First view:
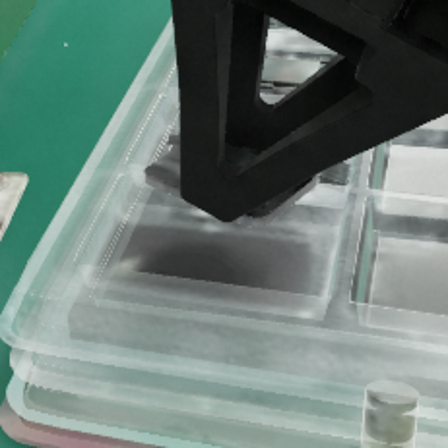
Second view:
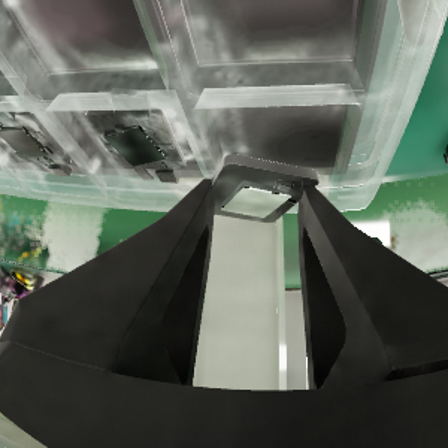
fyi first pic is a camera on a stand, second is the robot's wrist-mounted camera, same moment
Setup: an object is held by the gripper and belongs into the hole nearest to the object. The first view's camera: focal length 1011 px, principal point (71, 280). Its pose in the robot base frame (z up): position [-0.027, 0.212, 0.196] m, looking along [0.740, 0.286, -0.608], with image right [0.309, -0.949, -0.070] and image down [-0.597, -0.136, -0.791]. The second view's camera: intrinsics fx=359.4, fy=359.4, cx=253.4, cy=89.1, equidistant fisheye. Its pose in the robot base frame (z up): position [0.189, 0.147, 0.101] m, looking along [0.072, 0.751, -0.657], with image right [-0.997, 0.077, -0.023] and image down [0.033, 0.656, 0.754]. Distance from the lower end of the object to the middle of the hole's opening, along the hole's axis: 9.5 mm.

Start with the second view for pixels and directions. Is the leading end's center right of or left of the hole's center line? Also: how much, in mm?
Left, 8.8 mm
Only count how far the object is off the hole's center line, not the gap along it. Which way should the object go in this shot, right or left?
It should go right.
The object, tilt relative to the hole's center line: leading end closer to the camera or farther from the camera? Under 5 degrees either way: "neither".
neither
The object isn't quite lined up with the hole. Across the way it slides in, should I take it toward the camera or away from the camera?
away
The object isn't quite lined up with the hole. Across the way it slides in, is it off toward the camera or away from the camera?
toward
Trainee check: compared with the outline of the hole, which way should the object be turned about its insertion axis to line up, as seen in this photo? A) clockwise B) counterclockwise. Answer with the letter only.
B
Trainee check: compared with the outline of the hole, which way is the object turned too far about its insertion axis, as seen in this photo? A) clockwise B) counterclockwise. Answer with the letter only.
A
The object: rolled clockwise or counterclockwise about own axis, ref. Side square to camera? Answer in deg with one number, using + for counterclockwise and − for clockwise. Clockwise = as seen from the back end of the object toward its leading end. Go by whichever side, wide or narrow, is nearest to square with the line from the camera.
-19
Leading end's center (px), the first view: (230, 182)
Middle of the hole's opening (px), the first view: (216, 229)
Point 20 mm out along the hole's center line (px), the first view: (218, 164)
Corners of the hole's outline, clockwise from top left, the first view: (123, 172), (350, 196), (330, 298), (75, 263)
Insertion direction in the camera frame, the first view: [0.07, 0.79, 0.61]
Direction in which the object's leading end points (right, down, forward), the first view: [0.05, 0.79, 0.61]
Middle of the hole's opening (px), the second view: (280, 165)
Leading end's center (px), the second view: (253, 189)
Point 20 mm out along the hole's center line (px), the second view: (281, 221)
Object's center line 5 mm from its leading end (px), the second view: (253, 203)
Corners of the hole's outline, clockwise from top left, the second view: (195, 109), (362, 104), (336, 200), (227, 203)
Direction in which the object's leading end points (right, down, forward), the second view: [0.03, -0.74, 0.67]
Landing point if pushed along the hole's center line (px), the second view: (254, 164)
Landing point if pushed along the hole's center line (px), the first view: (229, 211)
